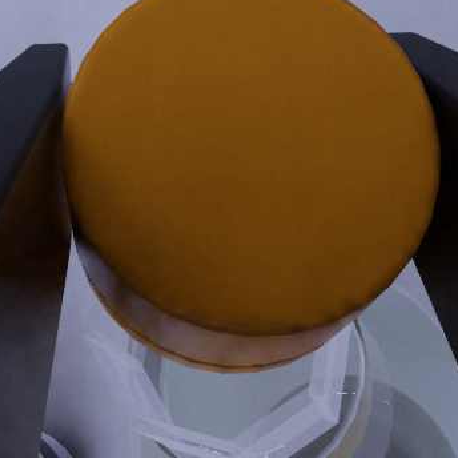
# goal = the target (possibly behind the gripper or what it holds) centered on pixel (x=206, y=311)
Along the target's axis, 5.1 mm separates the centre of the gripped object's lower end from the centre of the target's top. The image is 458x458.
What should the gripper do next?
Tilt the gripped object's top 14° left and 4° up in the image, pivoting on its bottom. Shift the gripped object 4 mm left and 10 mm down in the image. Then slide it straight on.

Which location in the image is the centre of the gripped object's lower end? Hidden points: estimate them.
(225, 208)

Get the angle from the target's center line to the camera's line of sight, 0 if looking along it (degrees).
16°

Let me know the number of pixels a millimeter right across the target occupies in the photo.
9.0

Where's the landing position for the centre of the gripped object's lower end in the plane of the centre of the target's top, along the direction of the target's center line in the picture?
(233, 221)

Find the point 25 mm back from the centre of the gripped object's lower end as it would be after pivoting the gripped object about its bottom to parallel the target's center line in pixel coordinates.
(177, 122)
